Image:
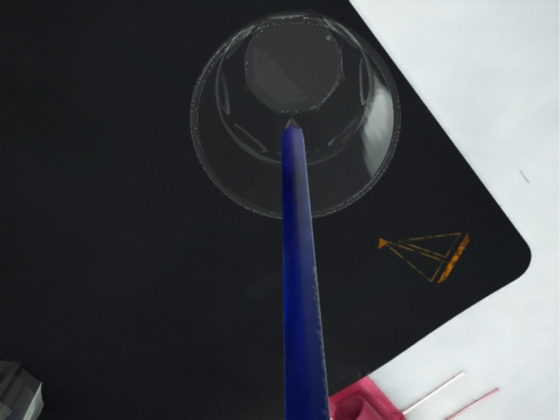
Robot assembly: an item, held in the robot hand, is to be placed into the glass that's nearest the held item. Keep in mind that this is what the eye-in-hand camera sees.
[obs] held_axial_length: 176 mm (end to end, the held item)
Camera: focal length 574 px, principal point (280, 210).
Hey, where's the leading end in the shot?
(291, 117)
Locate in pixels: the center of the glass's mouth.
(295, 126)
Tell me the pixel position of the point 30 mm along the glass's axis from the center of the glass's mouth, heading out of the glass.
(296, 153)
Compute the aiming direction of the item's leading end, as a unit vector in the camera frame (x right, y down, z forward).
[0.00, -0.51, 0.86]
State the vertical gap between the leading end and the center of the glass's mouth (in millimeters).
5.9
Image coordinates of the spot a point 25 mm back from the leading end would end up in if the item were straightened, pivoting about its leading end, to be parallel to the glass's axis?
(291, 139)
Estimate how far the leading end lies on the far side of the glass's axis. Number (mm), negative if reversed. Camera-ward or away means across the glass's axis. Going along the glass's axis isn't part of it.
-5.0
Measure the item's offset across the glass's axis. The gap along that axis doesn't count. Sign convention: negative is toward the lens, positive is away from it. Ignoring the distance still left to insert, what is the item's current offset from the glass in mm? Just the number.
-5.0
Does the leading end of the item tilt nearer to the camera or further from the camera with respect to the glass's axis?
nearer
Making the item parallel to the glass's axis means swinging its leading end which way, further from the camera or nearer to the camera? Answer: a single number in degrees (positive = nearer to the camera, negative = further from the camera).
-5
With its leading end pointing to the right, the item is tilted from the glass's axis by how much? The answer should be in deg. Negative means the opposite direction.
-1
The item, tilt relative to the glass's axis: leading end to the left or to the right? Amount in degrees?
1° left
